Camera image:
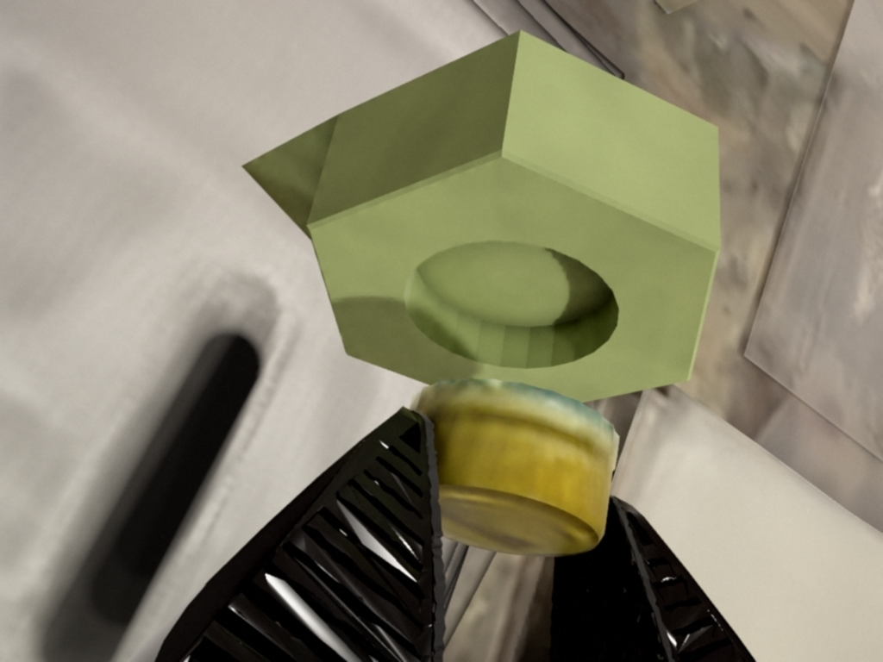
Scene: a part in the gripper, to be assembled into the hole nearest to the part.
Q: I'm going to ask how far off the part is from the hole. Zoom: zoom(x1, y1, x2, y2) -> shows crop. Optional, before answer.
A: zoom(230, 142, 750, 662)
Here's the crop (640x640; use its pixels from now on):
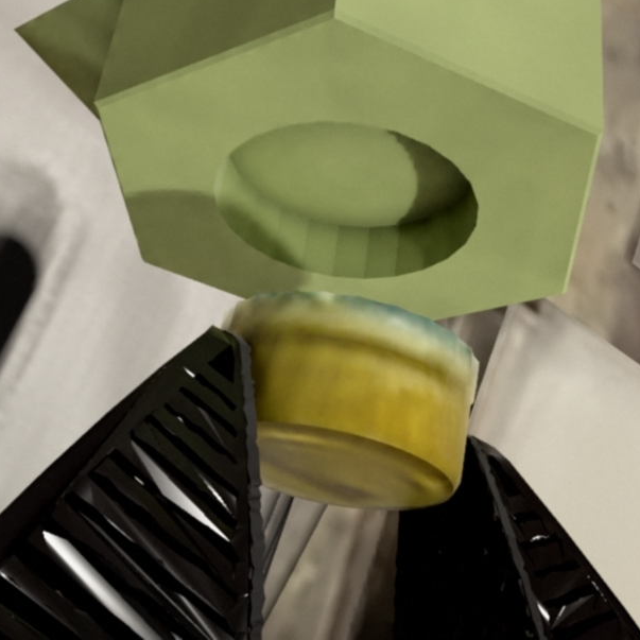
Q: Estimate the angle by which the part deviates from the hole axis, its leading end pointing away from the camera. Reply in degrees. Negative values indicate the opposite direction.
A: -7
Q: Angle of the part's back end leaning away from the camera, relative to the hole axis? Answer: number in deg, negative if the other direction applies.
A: 7
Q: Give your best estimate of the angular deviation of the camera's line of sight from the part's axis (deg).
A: 68
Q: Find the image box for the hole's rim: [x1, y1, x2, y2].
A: [213, 120, 478, 278]
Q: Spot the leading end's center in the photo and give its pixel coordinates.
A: [347, 349]
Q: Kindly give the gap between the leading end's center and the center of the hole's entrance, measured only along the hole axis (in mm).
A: 21.6
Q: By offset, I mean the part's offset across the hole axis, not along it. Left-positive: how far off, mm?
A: -2.4 mm
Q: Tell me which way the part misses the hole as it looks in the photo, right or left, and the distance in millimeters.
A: Right, 2.4 millimeters
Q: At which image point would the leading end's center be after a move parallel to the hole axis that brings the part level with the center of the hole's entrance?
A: [366, 190]
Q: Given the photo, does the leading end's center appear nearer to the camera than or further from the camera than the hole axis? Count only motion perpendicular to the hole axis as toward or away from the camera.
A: Nearer
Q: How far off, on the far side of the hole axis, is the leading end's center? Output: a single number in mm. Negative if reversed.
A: -3.9
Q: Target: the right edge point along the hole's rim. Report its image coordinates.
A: [477, 223]
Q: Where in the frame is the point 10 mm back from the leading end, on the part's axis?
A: [331, 437]
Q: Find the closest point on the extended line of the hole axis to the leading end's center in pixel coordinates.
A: [323, 363]
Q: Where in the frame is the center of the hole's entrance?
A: [344, 206]
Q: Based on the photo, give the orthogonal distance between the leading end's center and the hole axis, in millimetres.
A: 4.6
